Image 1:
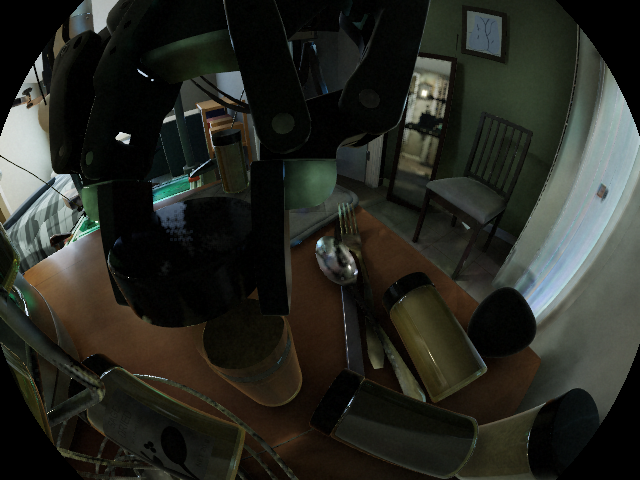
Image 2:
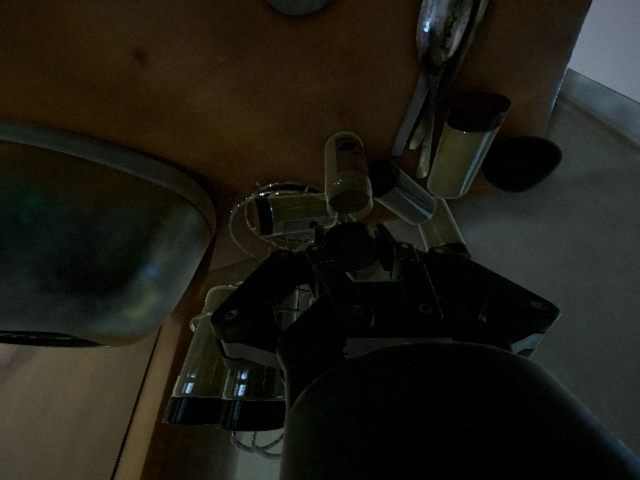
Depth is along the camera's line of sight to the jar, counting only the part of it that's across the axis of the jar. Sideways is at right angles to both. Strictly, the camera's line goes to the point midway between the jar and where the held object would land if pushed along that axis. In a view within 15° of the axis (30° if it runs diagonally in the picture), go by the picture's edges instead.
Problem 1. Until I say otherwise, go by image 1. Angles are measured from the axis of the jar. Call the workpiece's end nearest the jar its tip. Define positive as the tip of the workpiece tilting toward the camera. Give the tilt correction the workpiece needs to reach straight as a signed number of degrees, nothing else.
-7.5
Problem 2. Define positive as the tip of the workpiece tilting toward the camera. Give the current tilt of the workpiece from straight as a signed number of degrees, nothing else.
7.5
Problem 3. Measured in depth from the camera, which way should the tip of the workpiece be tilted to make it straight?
Away from the camera
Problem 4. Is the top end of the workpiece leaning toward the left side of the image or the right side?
Right side
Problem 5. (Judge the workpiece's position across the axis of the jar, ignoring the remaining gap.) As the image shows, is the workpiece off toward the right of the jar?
No
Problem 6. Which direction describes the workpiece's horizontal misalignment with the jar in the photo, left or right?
Left
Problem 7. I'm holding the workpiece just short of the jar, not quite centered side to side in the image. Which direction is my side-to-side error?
Leftward.
